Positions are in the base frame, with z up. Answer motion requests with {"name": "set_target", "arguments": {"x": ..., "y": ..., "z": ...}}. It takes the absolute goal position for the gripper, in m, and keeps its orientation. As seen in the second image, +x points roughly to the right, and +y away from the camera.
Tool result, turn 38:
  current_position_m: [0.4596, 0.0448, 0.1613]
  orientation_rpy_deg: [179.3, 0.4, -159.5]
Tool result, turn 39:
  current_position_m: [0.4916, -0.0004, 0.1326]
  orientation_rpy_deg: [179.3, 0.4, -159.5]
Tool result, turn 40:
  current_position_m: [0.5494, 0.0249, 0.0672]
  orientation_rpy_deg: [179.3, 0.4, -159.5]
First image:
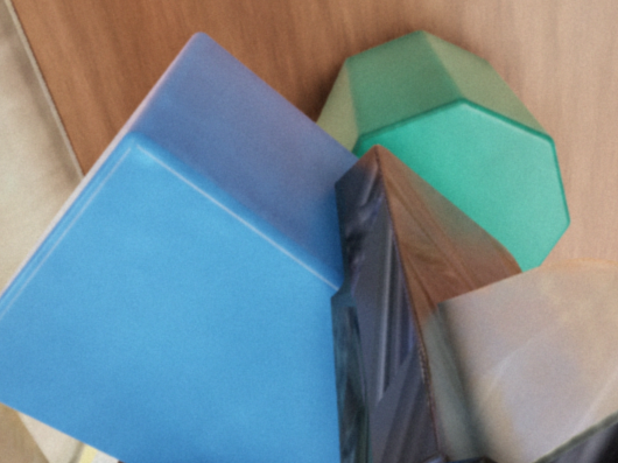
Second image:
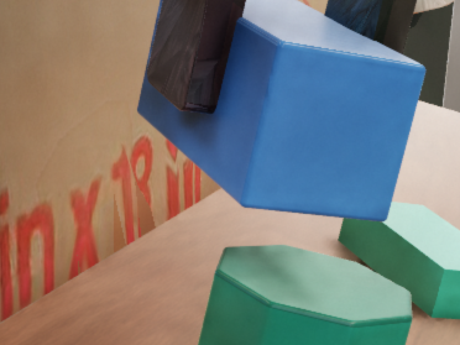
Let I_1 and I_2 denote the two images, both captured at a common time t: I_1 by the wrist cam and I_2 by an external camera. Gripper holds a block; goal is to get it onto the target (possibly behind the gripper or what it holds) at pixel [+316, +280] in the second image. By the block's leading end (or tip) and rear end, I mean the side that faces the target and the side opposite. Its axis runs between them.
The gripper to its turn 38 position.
{"name": "set_target", "arguments": {"x": 0.4596, "y": 0.0448, "z": 0.1613}}

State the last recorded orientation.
[179.3, 0.4, -159.5]
